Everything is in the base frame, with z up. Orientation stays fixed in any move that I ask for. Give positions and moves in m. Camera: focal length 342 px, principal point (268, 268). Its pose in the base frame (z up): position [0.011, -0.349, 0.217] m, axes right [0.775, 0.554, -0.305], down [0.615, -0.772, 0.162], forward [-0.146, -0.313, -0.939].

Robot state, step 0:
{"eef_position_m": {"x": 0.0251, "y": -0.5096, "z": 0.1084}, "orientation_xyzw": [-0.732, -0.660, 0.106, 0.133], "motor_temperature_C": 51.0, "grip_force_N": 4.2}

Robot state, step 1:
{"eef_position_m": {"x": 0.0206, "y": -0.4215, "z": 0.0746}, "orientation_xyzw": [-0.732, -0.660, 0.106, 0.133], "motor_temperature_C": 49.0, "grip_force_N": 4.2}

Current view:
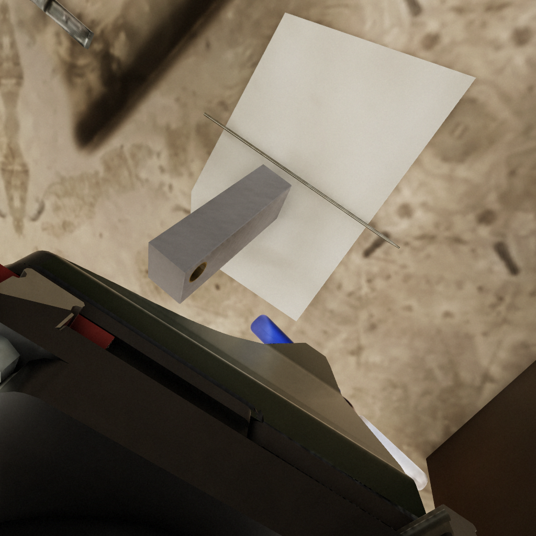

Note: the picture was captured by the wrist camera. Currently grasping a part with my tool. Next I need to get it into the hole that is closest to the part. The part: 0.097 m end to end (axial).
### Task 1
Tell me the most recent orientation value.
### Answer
[-0.732, -0.660, 0.106, 0.133]
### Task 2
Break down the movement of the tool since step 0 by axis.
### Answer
{"x": -0.0045, "y": 0.0881, "z": -0.0338}
